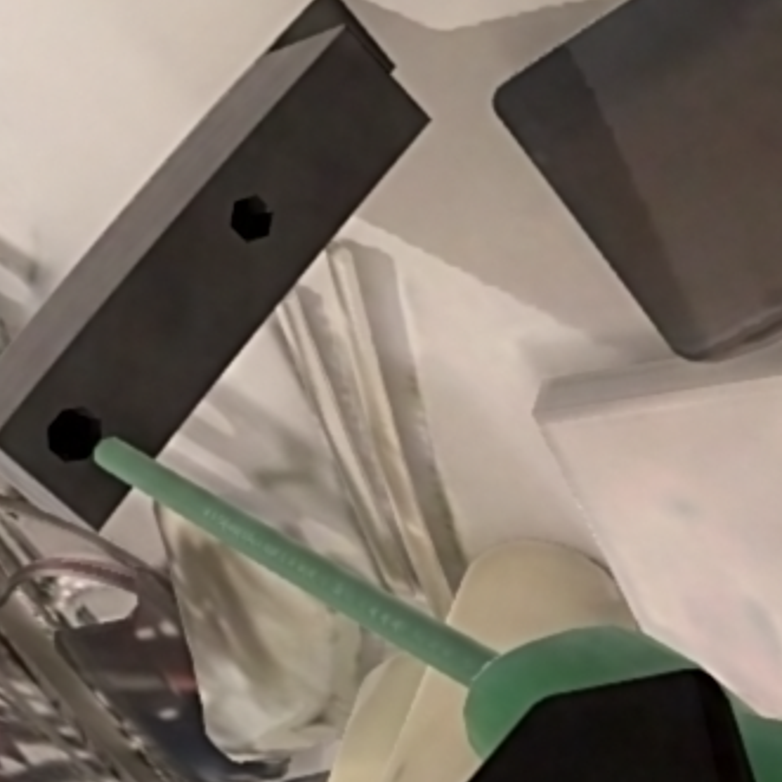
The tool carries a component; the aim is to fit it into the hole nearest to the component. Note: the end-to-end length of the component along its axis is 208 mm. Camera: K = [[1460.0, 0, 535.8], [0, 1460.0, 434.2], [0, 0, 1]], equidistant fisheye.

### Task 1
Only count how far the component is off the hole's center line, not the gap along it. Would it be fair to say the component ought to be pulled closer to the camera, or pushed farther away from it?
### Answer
pulled

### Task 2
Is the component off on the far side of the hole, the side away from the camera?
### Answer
Yes

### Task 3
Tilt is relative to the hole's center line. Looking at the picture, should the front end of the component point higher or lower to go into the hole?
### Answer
lower

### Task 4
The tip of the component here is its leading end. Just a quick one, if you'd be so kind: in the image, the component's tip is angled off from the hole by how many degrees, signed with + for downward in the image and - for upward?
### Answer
-6°

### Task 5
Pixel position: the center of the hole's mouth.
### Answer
[74, 433]

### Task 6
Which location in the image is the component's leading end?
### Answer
[108, 451]

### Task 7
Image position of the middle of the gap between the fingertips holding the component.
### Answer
[691, 773]

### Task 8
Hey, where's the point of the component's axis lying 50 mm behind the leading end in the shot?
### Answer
[219, 520]

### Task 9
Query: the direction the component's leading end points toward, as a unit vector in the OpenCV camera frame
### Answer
[-0.56, -0.18, 0.81]

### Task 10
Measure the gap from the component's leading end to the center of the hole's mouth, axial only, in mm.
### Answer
14.3 mm

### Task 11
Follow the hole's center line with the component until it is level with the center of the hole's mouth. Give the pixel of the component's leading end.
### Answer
[83, 445]

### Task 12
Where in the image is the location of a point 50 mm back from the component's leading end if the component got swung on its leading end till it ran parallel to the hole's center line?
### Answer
[222, 480]
